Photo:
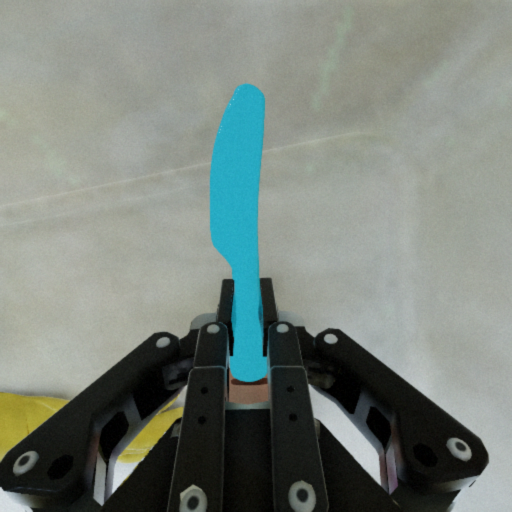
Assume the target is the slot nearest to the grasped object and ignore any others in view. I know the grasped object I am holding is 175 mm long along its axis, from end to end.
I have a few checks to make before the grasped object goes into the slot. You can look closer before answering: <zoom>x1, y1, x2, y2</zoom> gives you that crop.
<zoom>150, 210, 350, 410</zoom>
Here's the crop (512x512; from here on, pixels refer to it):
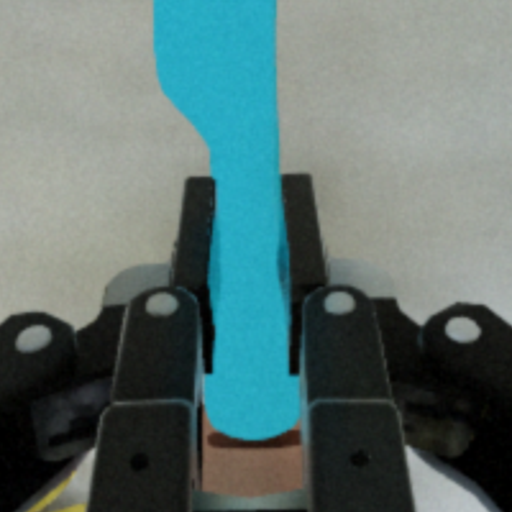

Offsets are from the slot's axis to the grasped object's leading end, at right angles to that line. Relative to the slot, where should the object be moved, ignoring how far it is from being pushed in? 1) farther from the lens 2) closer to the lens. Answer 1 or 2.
1

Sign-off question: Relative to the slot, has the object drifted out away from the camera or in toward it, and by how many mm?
In toward the camera, 3.1 mm

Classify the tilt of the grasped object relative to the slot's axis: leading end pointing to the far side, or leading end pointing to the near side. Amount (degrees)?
14° to the far side
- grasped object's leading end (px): (254, 433)
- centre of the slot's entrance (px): (256, 439)
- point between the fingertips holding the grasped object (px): (251, 210)
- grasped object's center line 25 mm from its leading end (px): (252, 370)
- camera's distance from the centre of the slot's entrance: 21.7 cm
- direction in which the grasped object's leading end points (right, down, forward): [0.01, 0.87, 0.50]
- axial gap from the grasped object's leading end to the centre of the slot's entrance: 4.7 mm
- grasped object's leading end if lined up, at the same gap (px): (256, 425)
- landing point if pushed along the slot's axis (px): (255, 448)
